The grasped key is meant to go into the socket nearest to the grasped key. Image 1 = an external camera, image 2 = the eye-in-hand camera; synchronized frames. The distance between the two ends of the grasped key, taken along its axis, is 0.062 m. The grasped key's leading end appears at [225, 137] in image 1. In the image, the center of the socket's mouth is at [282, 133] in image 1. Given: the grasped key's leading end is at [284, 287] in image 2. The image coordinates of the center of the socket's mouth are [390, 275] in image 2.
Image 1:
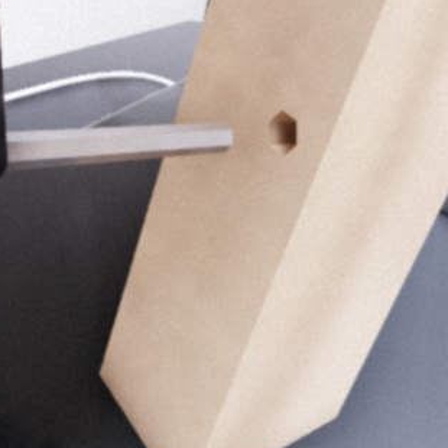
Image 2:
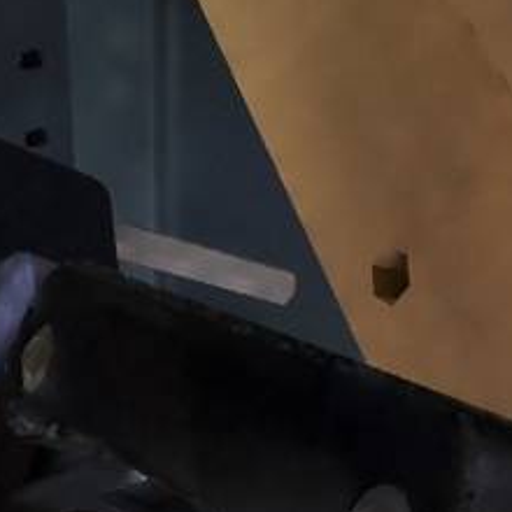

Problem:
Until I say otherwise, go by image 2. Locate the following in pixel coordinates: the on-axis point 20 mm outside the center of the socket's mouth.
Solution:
[262, 252]
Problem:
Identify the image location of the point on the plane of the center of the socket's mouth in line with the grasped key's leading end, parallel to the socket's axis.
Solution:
[382, 303]
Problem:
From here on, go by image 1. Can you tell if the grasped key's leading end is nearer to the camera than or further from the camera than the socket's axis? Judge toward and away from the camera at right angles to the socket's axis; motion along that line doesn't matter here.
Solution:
Nearer
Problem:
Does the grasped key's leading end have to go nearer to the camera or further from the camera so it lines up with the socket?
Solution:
Further
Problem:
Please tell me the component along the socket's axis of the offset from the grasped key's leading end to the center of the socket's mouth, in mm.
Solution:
15.4 mm
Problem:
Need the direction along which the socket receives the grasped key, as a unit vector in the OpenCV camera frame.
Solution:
[0.68, -0.04, 0.73]
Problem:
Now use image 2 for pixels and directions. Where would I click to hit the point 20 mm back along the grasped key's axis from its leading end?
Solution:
[150, 247]
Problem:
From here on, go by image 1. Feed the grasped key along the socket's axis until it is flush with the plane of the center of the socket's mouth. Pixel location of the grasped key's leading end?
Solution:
[298, 133]
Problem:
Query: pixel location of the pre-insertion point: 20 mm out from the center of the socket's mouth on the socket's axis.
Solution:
[184, 139]
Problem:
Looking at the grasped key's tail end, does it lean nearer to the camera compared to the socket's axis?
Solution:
No
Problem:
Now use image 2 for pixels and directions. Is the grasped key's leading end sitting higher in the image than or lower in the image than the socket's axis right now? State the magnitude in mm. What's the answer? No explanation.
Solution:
Lower, 3.6 mm
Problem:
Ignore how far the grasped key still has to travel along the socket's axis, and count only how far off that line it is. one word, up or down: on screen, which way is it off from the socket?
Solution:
down
